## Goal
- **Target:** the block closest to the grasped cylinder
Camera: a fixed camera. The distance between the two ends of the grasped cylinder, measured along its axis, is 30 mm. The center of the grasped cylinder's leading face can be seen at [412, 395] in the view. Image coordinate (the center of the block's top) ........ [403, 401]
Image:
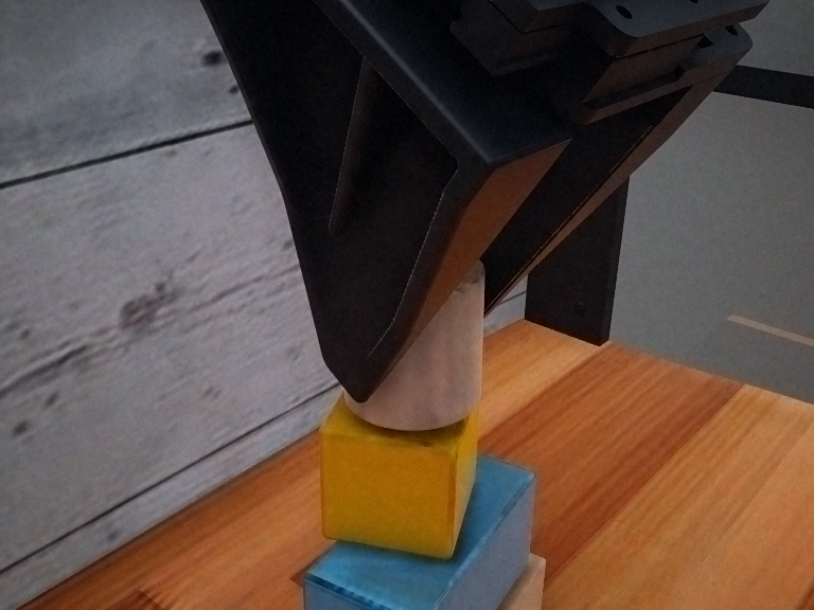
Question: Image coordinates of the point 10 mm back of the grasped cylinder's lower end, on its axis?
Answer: [412, 354]
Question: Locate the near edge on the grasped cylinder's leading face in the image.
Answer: [412, 432]
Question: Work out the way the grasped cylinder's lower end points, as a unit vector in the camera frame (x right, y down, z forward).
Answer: [0.01, 0.91, 0.42]
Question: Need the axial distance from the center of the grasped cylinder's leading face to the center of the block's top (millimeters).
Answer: 2
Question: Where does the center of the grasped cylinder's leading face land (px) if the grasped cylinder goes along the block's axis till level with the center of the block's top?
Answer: [412, 404]
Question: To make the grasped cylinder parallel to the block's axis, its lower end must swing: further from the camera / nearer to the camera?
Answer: further
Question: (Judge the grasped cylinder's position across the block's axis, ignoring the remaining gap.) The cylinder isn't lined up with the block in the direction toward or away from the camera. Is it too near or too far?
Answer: Too near
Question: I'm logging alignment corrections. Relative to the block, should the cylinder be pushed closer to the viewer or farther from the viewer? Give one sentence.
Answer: It should be pushed farther from the viewer.
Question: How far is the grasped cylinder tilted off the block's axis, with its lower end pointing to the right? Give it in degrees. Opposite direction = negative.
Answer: 2
